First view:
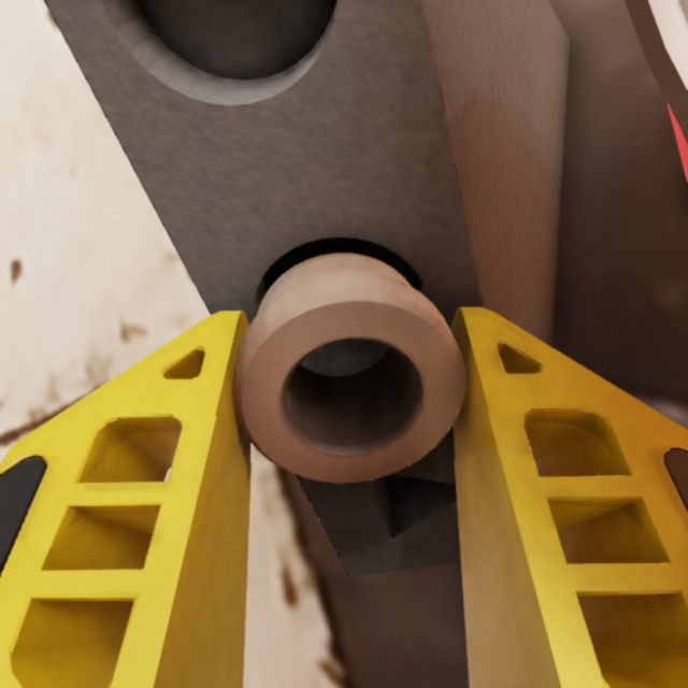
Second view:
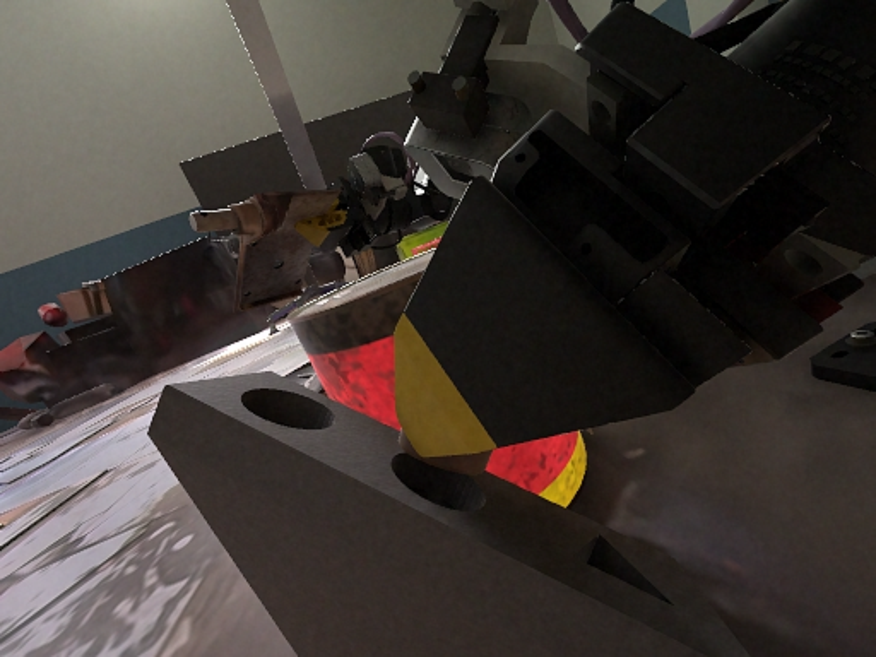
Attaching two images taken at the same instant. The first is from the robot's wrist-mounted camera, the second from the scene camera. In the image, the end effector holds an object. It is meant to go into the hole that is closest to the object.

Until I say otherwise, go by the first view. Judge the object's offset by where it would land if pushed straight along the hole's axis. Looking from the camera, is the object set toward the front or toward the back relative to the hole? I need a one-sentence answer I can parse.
It is set toward the front.
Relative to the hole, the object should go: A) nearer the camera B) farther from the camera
B
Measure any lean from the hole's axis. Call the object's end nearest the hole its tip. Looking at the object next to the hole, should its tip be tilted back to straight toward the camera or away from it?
Its tip should be tilted back toward the camera.
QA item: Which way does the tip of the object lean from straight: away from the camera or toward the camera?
The tip leans 8° away from the camera.
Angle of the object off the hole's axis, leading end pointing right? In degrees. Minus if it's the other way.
-6
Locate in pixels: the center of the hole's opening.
(341, 315)
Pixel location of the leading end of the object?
(339, 328)
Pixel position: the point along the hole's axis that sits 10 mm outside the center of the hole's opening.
(340, 348)
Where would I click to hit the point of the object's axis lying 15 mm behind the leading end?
(347, 374)
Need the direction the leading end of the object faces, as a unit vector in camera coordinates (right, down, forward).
[-0.10, -0.50, 0.86]
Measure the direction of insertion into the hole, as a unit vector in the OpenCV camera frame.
[0.02, -0.62, 0.79]
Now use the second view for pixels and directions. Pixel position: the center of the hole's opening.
(438, 478)
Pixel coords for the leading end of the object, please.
(440, 457)
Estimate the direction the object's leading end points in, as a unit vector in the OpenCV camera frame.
[-0.30, 0.95, -0.12]
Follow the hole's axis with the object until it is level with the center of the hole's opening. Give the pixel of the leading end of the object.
(433, 475)
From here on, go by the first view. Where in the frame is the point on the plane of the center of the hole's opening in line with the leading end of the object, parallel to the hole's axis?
(340, 307)
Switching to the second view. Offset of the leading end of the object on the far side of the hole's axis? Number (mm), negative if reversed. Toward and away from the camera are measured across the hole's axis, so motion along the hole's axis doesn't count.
0
